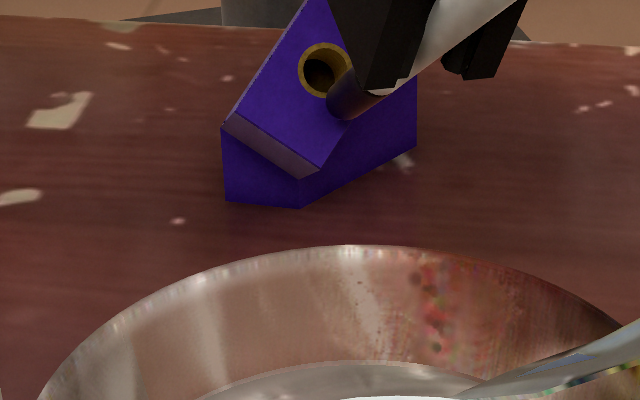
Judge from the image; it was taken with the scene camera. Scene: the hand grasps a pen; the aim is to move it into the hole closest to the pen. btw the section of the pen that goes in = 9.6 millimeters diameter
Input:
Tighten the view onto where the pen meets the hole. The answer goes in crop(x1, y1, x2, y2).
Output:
crop(230, 10, 430, 210)
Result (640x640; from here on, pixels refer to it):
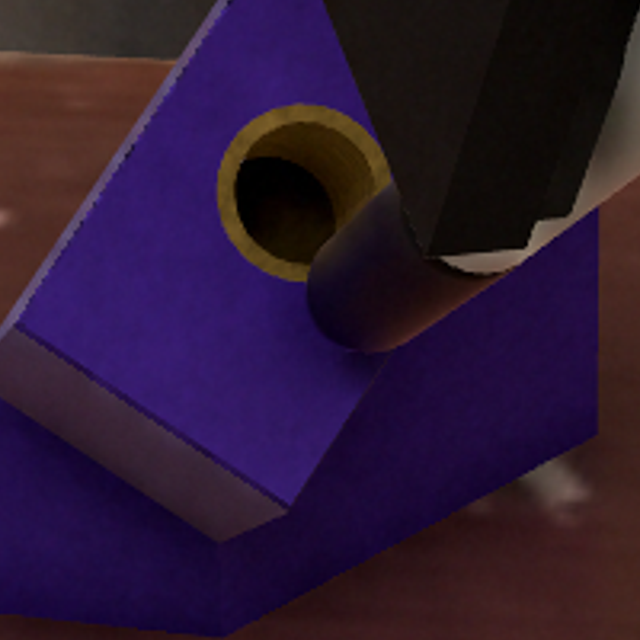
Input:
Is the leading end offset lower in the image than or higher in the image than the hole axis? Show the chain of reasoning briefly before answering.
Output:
Leading end at [351, 303], hole at [305, 193]
Gap along the axis ≈ 1.6 mm
Pushed straight in, it lands at [348, 305]
Its miss has a component of 112.0 px down in the image
Scale that way ≈ 13.65 px/mm
Offset = 112.0 / 13.65 = 8.2 mm
Final answer: lower
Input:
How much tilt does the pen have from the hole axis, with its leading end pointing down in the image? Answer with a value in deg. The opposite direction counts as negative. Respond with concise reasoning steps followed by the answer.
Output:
Leading end at [351, 303]
50 mm back along its center line: [584, 118]
If it were straight, that would be at [489, 211]
The difference has a component of 97.4 px up in the image
At about 15.98 px/mm, that's 97.4 / 15.98 = 6.1 mm
Its back end leans asin(6.1 / 50) = 7° that way, so its leading end points down in the image
Final answer: 7
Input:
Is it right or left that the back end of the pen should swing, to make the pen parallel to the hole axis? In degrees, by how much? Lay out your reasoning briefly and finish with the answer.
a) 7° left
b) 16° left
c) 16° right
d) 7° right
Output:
Leading end at [351, 303]
50 mm back along its center line: [584, 118]
If it were straight, that would be at [489, 211]
The difference has a component of 98.4 px right
At about 15.75 px/mm, that's 98.4 / 15.75 = 6.2 mm
Its back end leans asin(6.2 / 50) = 7° that way, so its leading end points left
Final answer: a
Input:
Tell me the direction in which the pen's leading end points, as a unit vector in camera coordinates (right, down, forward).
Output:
[-0.28, 0.17, 0.95]
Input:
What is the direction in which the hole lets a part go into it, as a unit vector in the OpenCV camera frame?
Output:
[-0.16, 0.05, 0.99]
